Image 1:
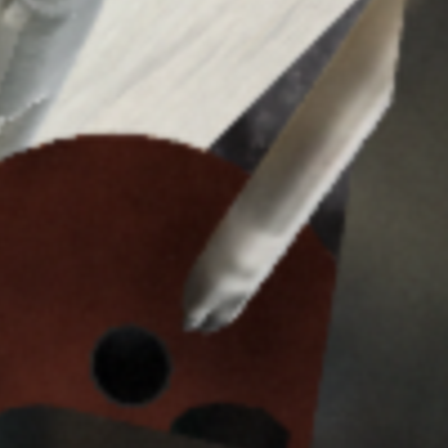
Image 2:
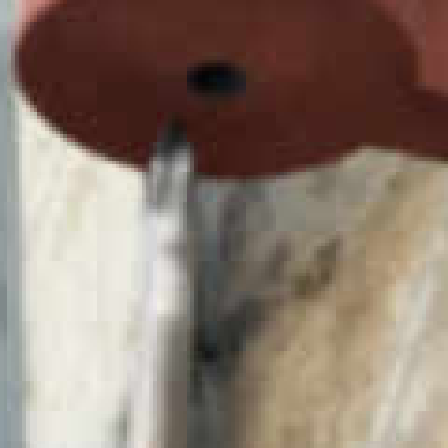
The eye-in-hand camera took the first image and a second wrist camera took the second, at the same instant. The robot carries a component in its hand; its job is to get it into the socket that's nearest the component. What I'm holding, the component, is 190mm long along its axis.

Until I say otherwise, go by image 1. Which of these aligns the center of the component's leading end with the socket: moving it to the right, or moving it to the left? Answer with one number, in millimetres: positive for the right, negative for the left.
-4

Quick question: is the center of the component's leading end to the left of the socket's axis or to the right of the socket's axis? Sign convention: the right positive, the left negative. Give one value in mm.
+4

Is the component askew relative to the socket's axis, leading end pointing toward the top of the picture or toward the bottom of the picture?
down

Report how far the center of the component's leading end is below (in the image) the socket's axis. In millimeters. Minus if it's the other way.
-3

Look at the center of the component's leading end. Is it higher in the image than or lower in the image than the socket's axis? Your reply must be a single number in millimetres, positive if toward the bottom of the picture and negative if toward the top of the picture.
-3

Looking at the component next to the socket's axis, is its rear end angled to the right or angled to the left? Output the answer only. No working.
right

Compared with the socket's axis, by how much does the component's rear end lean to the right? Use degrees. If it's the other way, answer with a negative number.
+2
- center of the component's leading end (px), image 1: (191, 324)
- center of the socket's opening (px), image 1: (131, 366)
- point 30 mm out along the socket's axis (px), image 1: (232, 221)
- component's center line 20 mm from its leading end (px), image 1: (268, 215)
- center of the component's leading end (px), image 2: (177, 121)
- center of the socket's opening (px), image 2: (216, 79)
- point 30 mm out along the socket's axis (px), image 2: (209, 358)
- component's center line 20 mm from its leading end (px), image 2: (164, 307)
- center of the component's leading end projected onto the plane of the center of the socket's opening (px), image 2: (178, 95)
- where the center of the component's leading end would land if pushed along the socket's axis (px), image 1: (181, 338)
